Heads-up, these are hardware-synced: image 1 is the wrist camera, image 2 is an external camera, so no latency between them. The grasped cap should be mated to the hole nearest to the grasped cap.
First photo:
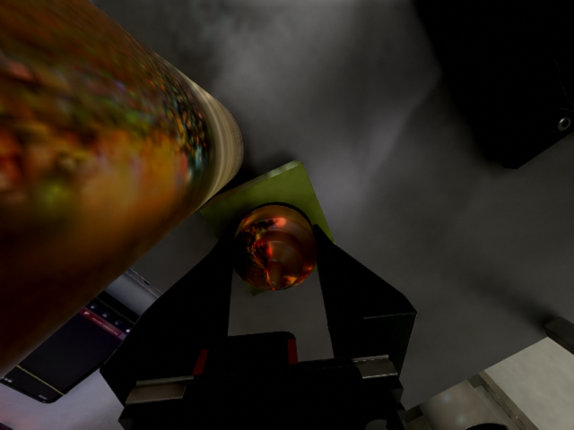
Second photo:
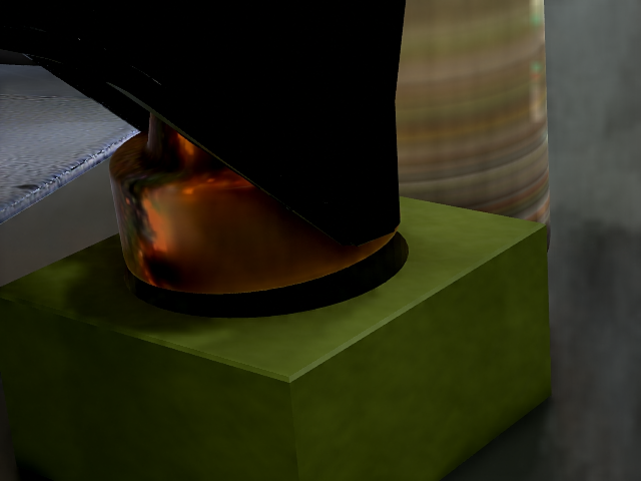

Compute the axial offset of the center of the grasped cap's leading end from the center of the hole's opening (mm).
4.5
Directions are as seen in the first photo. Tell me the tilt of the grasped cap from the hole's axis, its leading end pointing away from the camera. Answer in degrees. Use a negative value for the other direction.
-3.4
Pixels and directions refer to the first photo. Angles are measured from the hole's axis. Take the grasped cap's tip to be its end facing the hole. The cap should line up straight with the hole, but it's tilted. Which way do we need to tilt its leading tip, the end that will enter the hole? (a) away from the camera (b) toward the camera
a
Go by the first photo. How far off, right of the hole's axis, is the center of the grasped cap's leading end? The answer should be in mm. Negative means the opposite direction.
-1.2
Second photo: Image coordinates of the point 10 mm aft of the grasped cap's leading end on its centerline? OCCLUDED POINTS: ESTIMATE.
[255, 190]
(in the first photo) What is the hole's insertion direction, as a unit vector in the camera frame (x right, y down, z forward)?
[-0.06, -0.32, 0.94]
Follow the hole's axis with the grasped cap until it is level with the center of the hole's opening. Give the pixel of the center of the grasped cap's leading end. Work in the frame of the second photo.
[265, 256]
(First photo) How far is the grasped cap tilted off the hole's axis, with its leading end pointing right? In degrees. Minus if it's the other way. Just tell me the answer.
0.9
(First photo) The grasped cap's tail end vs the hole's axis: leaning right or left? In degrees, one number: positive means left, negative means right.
0.9
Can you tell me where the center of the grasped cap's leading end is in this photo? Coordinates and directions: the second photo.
[262, 236]
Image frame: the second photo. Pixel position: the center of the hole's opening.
[266, 258]
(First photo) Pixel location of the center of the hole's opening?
[276, 238]
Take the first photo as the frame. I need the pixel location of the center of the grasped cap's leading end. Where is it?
[274, 241]
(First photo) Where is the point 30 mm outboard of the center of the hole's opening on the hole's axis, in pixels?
[277, 259]
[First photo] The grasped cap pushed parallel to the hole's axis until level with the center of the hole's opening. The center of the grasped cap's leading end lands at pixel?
[274, 238]
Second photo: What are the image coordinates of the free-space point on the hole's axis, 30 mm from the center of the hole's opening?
[252, 119]
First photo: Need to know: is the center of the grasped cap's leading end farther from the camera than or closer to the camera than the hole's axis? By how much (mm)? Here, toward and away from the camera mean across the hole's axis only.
0.3 mm closer
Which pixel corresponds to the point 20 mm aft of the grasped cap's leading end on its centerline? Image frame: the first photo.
[274, 256]
